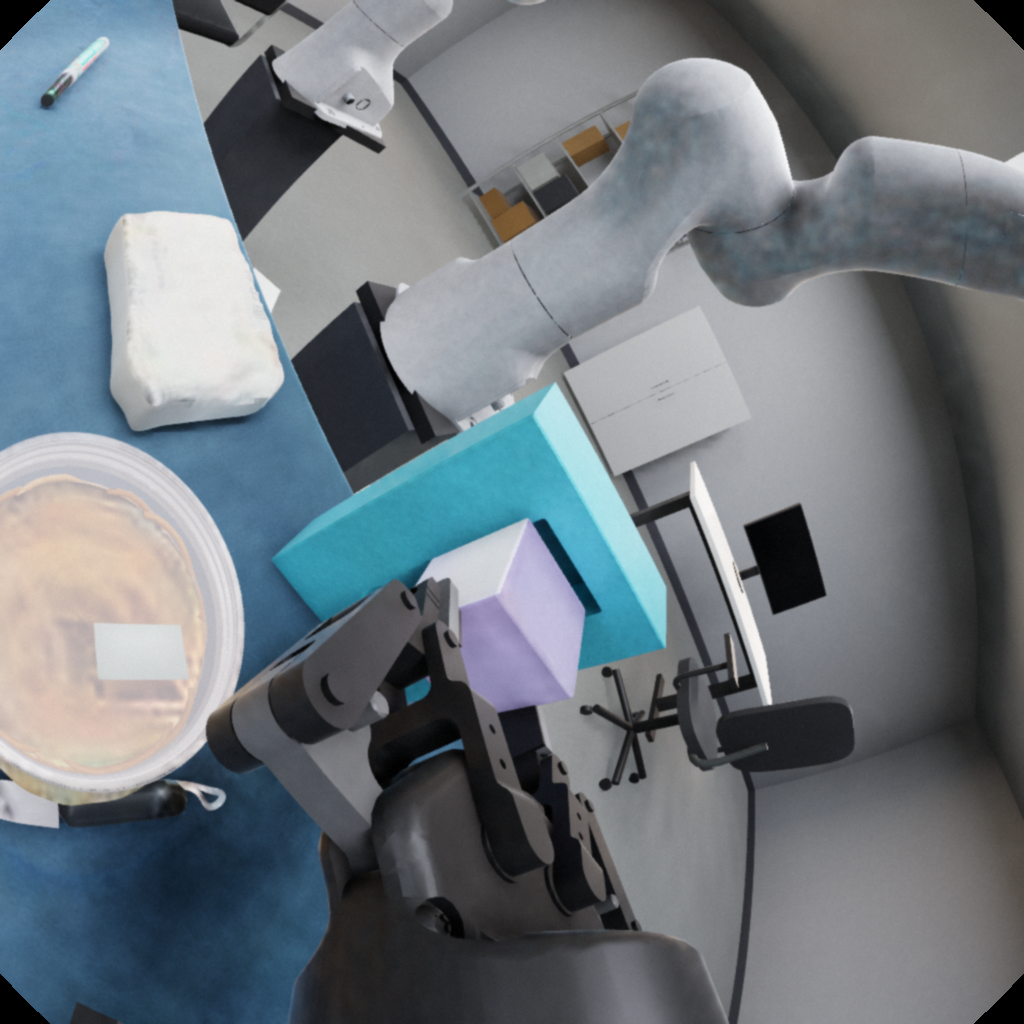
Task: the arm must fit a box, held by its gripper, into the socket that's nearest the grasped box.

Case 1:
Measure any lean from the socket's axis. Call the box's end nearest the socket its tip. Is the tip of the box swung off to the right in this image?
No.

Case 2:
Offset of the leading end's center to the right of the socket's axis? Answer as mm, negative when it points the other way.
-6.5

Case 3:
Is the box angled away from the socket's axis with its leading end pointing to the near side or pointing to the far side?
far side

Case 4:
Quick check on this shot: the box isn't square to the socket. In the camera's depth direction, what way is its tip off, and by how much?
Away from the camera, 2°
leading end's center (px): (508, 583)
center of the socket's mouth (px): (524, 585)
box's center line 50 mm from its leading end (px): (477, 666)
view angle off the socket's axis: 41°
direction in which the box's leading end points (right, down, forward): [0.21, -0.47, 0.86]
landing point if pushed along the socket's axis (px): (509, 580)
